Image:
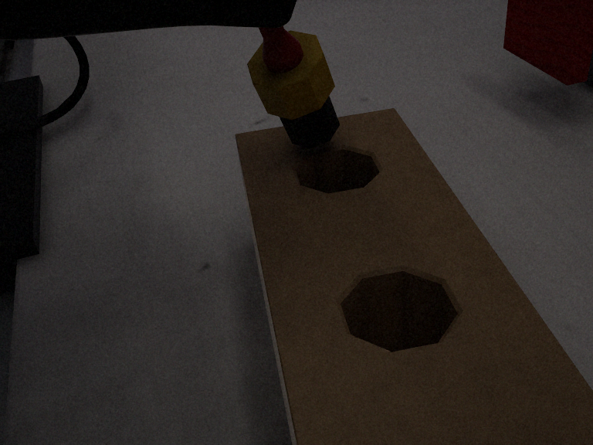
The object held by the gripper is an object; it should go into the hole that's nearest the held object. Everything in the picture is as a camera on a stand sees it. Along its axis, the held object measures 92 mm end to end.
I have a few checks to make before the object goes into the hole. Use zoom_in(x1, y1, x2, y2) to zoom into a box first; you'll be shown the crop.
zoom_in(160, 0, 500, 340)
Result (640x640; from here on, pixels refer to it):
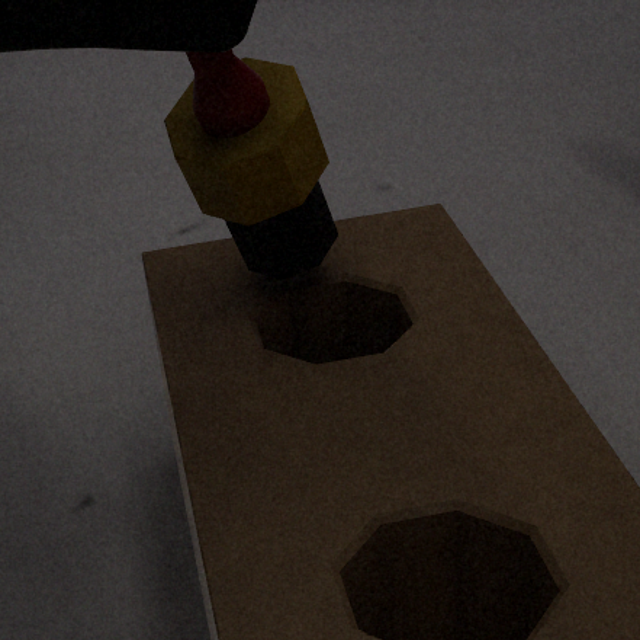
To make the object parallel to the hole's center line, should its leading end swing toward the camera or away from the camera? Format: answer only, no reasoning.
Toward
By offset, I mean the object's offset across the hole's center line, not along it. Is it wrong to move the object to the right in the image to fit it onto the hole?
No
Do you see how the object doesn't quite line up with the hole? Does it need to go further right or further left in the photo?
It needs to go further right.
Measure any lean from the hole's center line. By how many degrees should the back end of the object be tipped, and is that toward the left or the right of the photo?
12°, toward the right.
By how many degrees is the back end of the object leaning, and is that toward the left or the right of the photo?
12°, toward the left.
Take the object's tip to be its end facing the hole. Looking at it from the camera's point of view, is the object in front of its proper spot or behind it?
behind
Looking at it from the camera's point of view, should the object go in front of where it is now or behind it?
front
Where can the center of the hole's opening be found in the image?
(332, 316)
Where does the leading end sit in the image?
(289, 240)
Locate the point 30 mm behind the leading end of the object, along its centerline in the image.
(234, 110)
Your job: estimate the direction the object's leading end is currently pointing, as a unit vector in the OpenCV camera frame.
[0.29, 0.51, 0.81]
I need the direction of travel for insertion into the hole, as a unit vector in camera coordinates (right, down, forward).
[0.09, 0.81, 0.58]
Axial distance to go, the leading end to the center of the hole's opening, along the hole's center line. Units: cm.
0.65 cm
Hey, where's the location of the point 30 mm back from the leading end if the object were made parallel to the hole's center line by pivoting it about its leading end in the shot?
(273, 64)
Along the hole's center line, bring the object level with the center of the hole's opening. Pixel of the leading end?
(292, 274)
